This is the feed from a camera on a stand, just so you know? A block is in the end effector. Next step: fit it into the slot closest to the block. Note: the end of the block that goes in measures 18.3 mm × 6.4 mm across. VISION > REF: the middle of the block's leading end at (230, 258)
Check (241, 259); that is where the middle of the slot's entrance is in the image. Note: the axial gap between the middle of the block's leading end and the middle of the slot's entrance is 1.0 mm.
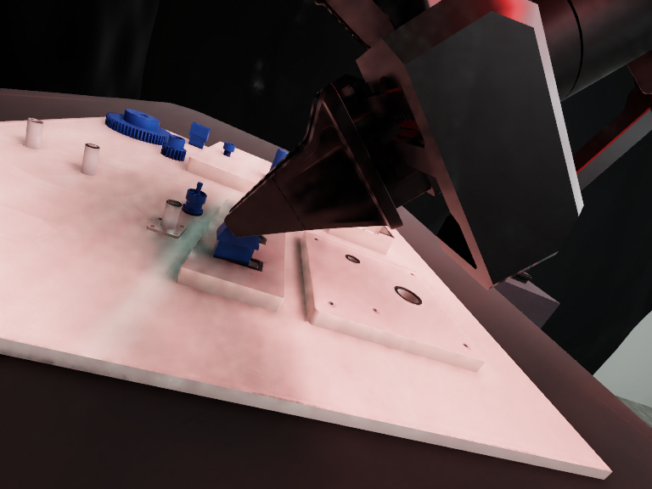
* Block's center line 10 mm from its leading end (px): (237, 241)
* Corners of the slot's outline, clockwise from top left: (224, 250), (259, 262), (258, 268), (221, 256)
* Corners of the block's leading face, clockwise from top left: (212, 251), (247, 259), (248, 265), (213, 257)
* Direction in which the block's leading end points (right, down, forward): [-0.41, 0.86, 0.31]
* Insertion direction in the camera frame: [-0.40, 0.86, 0.32]
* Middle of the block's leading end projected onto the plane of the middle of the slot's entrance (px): (230, 260)
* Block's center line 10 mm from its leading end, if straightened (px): (236, 241)

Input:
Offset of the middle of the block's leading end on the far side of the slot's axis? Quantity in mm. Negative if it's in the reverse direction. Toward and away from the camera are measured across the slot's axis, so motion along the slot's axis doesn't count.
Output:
-4.3

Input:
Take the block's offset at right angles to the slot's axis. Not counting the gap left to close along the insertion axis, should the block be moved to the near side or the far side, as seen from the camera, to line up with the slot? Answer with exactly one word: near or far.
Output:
far

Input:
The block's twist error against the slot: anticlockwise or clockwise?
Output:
The twist error is anticlockwise.

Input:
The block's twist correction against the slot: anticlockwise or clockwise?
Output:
The twist correction is clockwise.

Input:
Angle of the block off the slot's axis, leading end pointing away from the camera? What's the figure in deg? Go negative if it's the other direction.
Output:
0

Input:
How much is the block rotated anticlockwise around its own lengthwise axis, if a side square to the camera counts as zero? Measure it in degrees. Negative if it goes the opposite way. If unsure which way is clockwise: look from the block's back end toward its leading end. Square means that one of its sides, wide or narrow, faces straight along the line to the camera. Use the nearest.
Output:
+13
